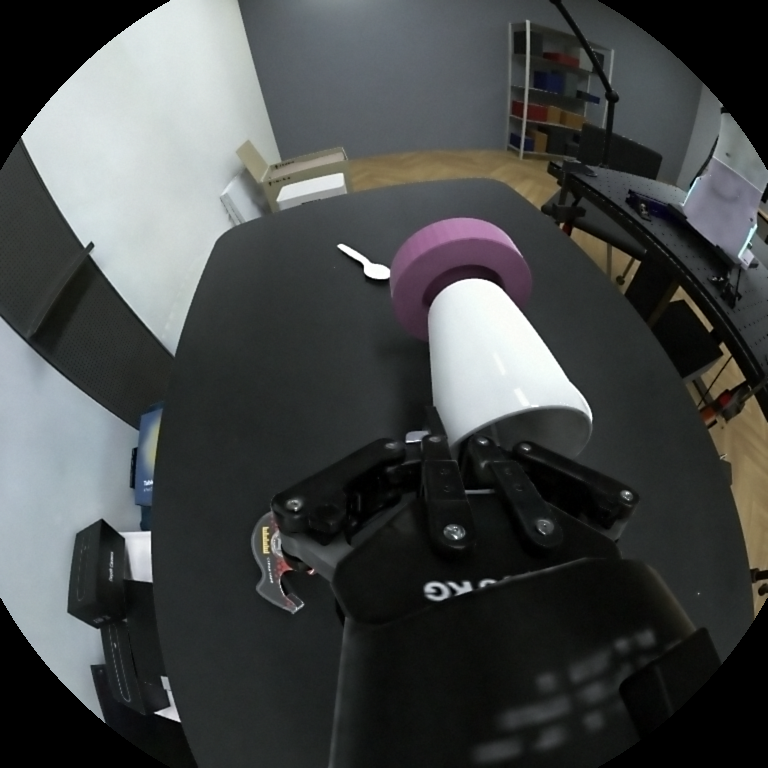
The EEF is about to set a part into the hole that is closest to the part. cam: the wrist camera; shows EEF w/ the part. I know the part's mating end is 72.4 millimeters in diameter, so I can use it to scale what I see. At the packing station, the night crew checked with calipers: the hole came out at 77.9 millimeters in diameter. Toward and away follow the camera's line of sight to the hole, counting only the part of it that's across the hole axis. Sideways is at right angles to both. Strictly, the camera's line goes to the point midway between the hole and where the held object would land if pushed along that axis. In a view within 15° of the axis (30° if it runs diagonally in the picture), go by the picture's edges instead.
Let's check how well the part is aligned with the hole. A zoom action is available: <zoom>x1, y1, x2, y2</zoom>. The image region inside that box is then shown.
<zoom>260, 160, 640, 540</zoom>
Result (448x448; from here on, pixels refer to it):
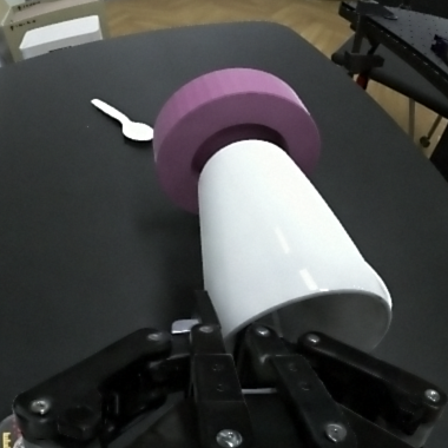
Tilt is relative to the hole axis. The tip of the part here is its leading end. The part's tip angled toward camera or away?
away
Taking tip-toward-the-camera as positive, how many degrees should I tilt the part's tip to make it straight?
12 degrees
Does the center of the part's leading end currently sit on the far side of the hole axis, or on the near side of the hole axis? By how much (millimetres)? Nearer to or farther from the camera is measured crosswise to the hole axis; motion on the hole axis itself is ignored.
10 mm to the near side
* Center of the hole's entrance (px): (241, 164)
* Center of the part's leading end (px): (247, 184)
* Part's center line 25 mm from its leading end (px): (256, 206)
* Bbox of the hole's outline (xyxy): [190, 123, 289, 199]
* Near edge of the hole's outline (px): (227, 126)
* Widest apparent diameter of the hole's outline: 101 px
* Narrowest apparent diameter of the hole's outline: 73 px
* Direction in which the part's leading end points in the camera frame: [-0.01, -0.72, 0.69]
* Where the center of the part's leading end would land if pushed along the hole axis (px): (237, 155)
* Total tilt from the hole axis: 12 degrees
